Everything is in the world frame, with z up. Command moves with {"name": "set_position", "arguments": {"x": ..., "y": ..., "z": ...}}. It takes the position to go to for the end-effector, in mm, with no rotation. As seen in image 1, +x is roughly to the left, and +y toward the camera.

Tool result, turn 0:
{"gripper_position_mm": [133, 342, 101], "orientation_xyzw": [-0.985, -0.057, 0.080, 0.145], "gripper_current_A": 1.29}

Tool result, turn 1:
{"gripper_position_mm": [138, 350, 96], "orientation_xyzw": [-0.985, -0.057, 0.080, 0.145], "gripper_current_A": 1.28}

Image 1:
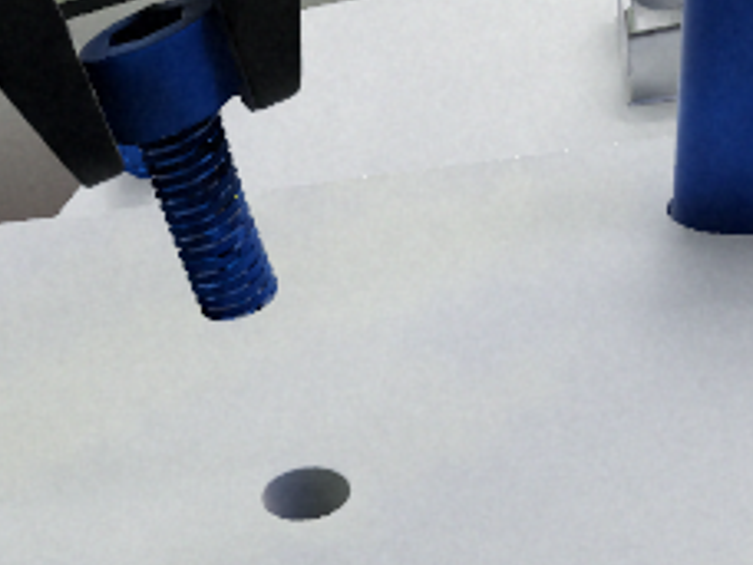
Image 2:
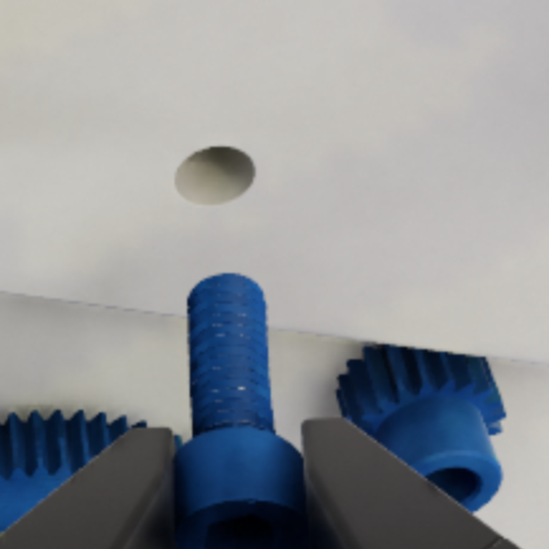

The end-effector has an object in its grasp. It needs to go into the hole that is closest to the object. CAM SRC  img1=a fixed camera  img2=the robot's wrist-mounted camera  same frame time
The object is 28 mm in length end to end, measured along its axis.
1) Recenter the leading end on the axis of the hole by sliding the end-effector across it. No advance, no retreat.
{"name": "set_position", "arguments": {"x": 135, "y": 354, "z": 96}}
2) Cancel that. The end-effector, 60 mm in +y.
{"name": "set_position", "arguments": {"x": 138, "y": 410, "z": 96}}
